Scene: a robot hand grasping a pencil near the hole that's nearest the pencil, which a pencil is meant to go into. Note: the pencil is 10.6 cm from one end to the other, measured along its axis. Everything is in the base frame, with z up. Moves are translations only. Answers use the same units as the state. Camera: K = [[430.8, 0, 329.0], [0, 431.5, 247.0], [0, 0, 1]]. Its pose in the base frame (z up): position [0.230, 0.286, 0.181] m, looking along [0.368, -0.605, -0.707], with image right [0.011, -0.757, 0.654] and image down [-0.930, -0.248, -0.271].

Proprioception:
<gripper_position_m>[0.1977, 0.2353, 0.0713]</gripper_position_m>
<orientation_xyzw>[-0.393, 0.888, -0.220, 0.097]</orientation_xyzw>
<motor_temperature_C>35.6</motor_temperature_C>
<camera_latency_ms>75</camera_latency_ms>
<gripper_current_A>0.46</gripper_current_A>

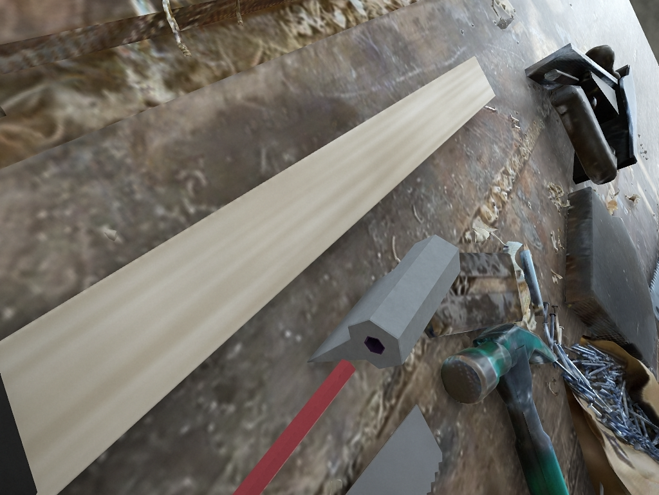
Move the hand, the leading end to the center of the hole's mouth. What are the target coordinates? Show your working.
Now at [0.1977, 0.2353, 0.0713]
Move by [0.0071, -0.0091, 0.0029]
x: 0.1977 + 0.0071 = 0.2048
y: 0.2353 - 0.0091 = 0.2262
z: 0.0713 + 0.0029 = 0.0742
Final answer: [0.2048, 0.2262, 0.0742]
